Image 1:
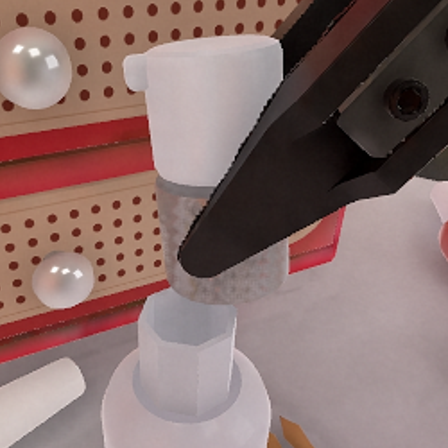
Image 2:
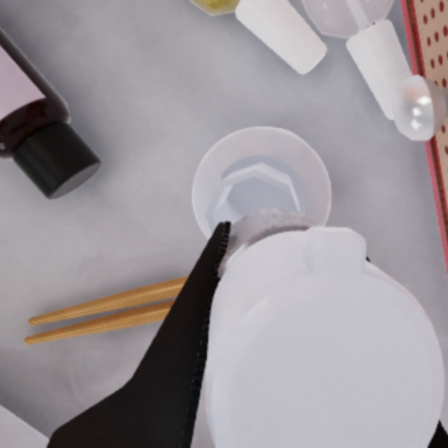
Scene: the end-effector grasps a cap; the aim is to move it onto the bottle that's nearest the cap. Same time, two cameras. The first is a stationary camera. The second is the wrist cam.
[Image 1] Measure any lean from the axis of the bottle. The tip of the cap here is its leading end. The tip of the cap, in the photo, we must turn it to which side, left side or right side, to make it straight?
left

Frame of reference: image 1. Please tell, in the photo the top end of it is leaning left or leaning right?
left

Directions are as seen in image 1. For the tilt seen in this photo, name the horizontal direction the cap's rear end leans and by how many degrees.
Left, 6.9°

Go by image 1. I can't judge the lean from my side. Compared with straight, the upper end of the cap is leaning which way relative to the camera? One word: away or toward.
away

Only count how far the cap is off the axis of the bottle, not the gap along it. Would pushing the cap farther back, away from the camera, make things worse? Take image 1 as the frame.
Yes

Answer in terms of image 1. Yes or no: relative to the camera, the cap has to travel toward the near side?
Yes

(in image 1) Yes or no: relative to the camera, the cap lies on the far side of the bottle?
Yes

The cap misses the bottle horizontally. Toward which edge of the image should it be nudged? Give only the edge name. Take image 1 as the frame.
left

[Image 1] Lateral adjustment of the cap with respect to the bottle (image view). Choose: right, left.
Left

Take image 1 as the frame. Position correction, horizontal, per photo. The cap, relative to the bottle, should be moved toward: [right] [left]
Left
